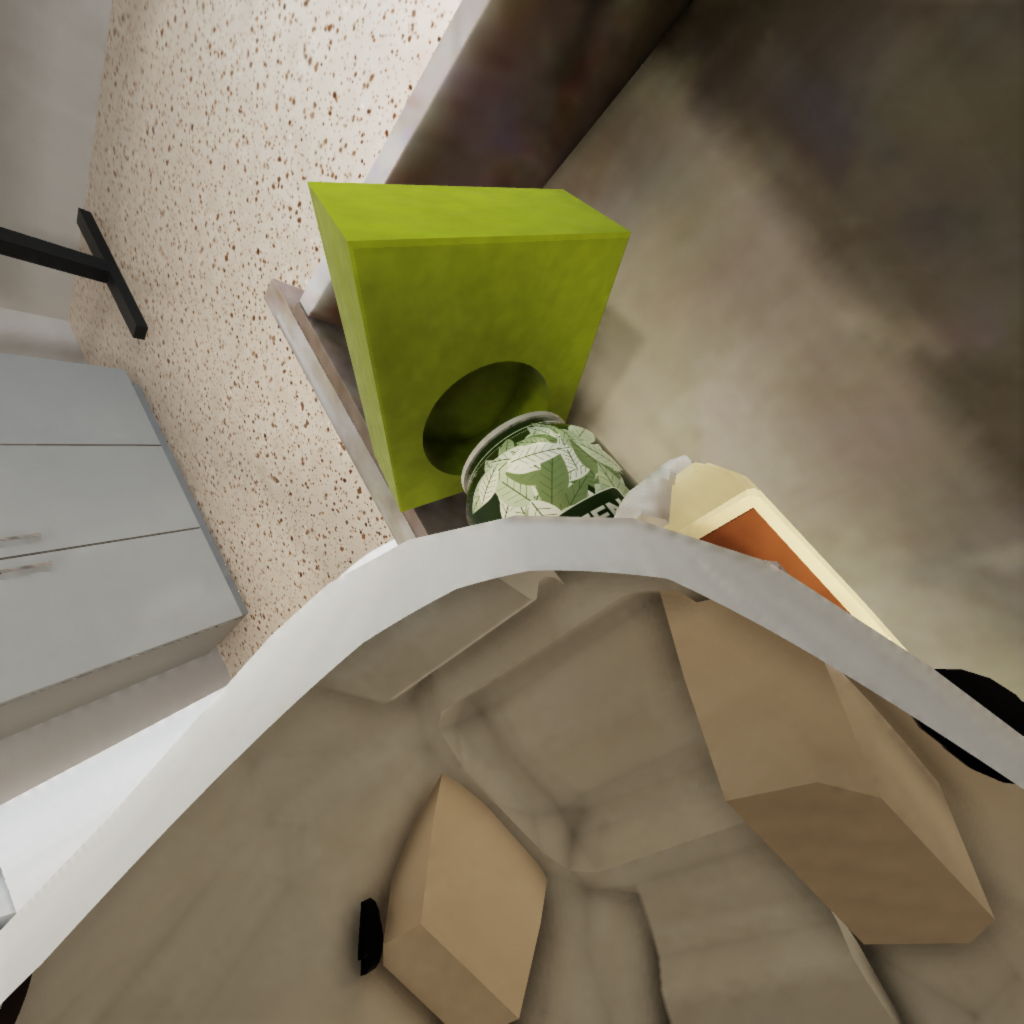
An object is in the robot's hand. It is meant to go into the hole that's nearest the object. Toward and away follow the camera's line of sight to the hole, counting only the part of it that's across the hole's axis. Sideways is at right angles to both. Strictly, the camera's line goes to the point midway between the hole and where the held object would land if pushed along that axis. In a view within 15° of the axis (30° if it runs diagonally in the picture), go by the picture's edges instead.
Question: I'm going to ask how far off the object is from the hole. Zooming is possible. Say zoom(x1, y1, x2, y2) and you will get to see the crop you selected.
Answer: zoom(290, 240, 580, 530)
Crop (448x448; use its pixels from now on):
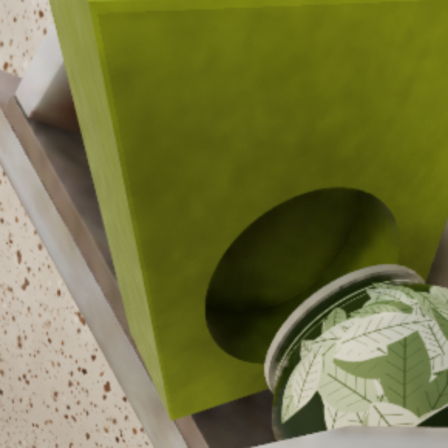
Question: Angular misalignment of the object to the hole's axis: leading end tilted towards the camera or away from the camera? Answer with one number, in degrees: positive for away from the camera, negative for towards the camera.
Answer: -1
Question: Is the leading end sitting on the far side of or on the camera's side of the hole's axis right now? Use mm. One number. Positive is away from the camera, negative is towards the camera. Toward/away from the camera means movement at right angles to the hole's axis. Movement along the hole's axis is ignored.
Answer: -4.2
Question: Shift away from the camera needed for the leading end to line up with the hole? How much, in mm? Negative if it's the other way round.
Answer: +4.2
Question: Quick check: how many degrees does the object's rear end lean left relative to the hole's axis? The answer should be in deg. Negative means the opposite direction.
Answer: 0
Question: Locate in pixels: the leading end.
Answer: (347, 338)
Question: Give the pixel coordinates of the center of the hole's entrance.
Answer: (308, 287)
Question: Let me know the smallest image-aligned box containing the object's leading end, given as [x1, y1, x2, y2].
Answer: [263, 262, 424, 399]
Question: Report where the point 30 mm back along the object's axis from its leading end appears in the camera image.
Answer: (401, 414)
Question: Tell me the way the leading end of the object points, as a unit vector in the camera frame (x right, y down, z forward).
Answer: [-0.49, -0.76, 0.42]
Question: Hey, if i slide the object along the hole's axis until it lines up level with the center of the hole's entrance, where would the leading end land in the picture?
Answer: (305, 278)
